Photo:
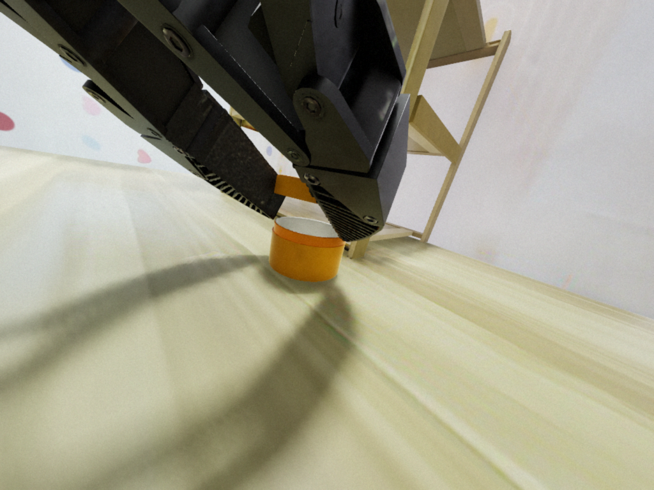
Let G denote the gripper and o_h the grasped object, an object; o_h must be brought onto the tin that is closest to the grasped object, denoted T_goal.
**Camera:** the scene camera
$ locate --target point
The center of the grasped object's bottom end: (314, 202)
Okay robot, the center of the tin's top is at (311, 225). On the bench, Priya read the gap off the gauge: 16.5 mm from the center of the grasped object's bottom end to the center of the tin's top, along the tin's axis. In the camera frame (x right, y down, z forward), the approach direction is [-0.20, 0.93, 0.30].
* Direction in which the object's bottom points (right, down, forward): [-0.23, 0.95, 0.21]
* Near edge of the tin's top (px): (309, 235)
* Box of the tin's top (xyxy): [274, 216, 346, 237]
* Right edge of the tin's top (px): (346, 232)
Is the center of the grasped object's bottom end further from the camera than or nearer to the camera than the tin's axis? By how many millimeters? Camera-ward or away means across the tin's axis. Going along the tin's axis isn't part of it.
Unclear from this view: probably between 8.0 mm nearer and 6.0 mm further. I'd look again from closer, or from another side.
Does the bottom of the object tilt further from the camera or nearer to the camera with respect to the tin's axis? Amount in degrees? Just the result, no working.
5 degrees nearer
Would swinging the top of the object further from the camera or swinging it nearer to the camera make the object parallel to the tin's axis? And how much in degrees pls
5 degrees nearer
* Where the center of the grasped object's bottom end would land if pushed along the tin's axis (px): (309, 226)
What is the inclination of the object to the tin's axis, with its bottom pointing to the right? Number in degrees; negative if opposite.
-2
